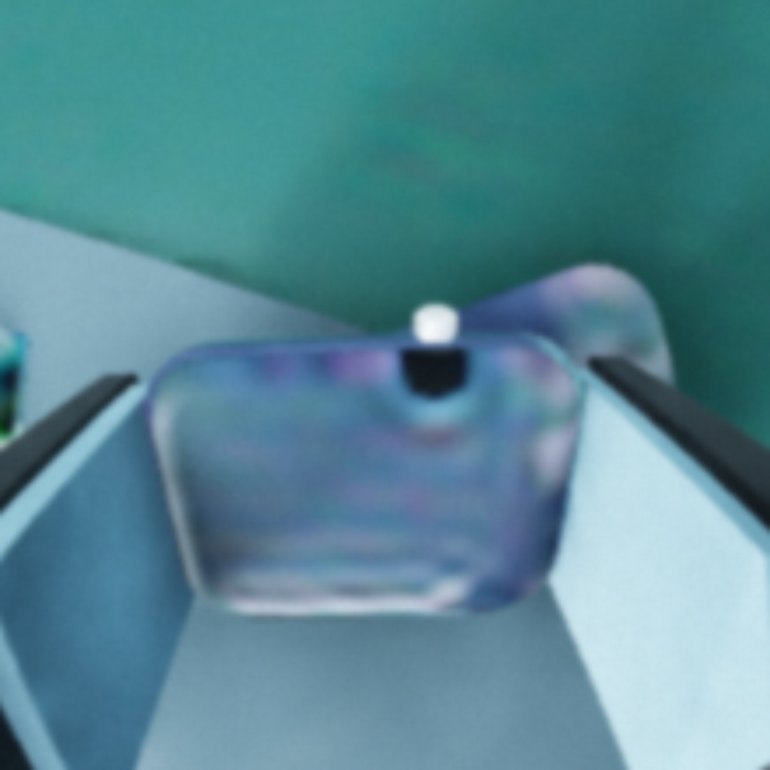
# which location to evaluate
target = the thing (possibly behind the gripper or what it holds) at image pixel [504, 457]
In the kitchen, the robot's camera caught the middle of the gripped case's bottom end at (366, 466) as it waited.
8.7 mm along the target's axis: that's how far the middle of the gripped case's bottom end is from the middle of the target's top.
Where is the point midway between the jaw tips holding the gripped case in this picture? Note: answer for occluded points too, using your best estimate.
(366, 492)
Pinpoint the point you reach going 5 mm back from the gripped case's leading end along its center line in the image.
(366, 493)
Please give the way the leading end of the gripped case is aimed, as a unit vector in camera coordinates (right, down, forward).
[0.00, -0.49, 0.87]
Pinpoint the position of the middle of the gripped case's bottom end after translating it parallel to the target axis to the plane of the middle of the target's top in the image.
(376, 434)
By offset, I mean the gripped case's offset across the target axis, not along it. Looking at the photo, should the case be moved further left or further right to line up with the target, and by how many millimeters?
Further right, 16.0 mm
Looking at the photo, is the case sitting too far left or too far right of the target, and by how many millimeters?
Too far left, 16.0 mm
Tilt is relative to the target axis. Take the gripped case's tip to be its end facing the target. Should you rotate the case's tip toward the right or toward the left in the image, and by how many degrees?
Toward the right, 9°
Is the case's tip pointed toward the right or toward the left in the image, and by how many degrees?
Toward the left, 9°
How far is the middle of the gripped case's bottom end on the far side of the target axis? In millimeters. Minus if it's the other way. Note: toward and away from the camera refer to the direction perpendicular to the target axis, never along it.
-1.6
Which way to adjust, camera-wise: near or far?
Far.
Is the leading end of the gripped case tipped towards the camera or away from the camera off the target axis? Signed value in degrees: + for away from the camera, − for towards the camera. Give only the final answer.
-5
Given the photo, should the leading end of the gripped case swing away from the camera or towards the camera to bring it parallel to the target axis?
away
